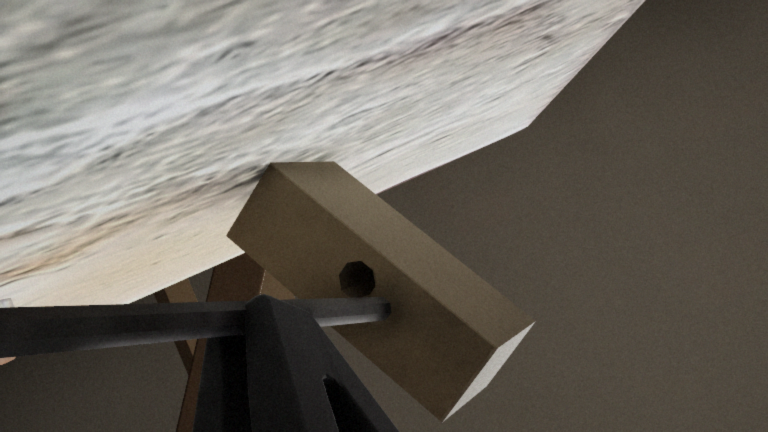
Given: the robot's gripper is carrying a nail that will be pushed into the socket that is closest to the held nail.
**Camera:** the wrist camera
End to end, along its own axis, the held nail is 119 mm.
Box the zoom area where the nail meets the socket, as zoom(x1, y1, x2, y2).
zoom(300, 220, 470, 390)
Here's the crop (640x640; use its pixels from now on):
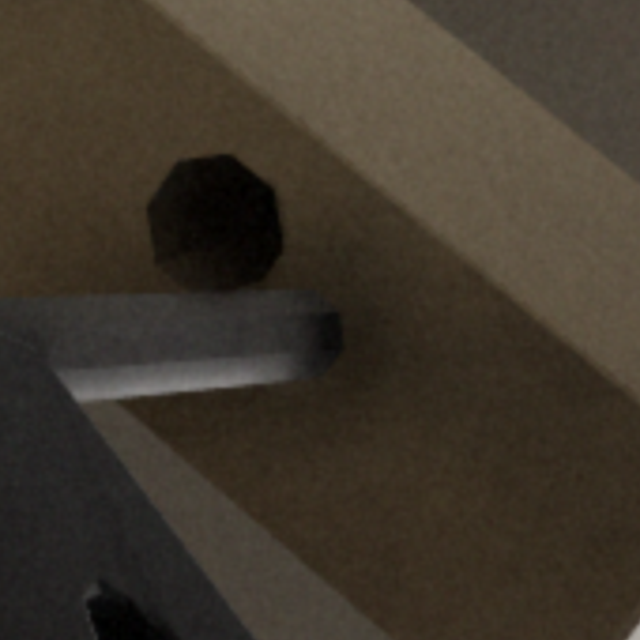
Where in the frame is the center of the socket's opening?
(214, 228)
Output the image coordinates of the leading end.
(304, 334)
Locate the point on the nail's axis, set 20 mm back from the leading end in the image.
(164, 343)
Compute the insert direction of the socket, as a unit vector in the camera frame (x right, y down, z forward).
[0.40, -0.06, 0.92]
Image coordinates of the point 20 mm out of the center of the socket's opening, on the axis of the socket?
(53, 277)
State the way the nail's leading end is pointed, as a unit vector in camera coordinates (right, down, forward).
[0.35, 0.07, 0.93]
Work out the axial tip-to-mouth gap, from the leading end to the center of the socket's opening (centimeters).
0.21
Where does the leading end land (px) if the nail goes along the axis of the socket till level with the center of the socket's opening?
(318, 329)
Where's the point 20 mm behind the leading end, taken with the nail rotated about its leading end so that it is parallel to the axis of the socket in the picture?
(148, 396)
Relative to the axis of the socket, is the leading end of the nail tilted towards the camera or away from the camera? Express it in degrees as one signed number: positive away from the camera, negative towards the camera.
5
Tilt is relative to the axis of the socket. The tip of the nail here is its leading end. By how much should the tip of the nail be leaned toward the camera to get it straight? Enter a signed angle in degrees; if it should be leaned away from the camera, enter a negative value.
5°
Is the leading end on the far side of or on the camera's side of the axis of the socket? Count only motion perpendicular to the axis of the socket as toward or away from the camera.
Camera's side
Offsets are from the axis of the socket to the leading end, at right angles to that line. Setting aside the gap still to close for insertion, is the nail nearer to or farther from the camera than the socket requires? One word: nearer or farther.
nearer
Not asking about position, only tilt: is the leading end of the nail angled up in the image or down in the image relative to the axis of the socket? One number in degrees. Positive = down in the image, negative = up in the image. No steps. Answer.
7
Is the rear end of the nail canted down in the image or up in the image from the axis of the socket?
Up
